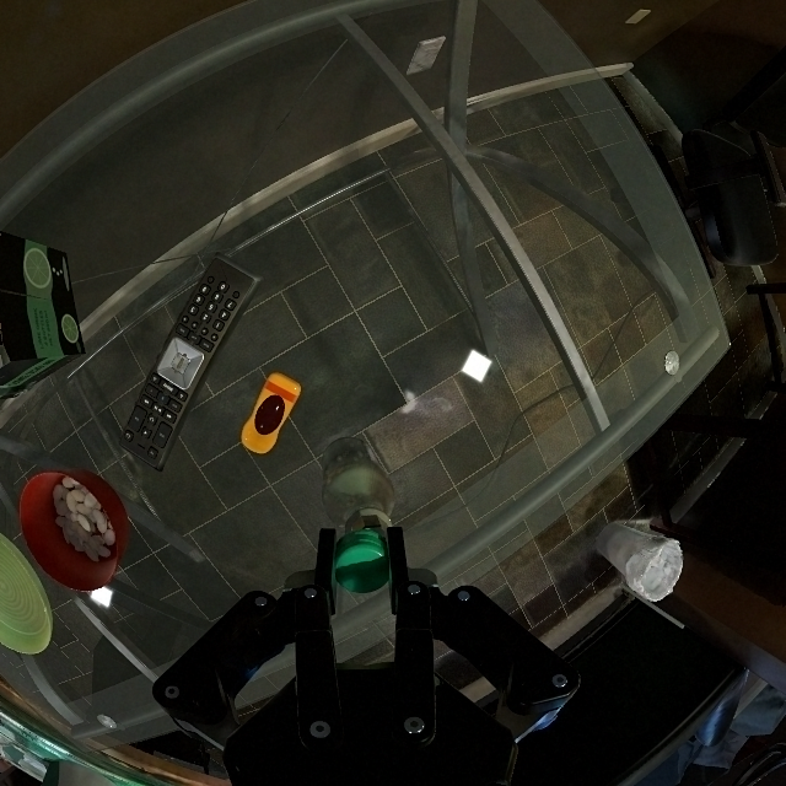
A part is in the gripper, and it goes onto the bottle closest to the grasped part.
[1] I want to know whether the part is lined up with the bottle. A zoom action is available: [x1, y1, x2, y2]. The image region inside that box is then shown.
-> [280, 490, 410, 620]
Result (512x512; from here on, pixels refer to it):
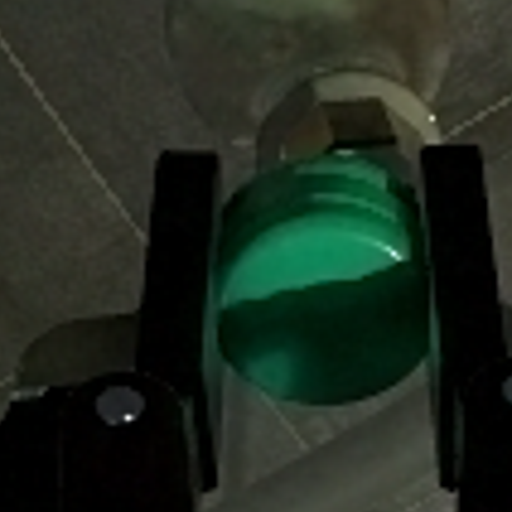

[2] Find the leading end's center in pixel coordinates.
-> (322,245)

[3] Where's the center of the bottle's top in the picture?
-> (365,205)

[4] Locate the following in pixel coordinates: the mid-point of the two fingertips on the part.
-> (322,216)

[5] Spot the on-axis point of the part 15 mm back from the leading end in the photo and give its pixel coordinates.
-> (325,311)

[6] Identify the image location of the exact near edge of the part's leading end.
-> (293,153)

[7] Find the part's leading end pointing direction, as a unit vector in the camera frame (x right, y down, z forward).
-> [-0.09, -0.12, 0.99]

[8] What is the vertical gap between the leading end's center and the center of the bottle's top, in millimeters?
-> 16.1 mm

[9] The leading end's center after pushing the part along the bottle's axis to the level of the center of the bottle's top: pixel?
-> (307,188)

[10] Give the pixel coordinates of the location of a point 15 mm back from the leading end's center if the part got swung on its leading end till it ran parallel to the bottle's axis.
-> (339,306)

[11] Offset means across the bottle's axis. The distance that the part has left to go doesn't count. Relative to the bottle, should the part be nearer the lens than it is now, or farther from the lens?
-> Farther
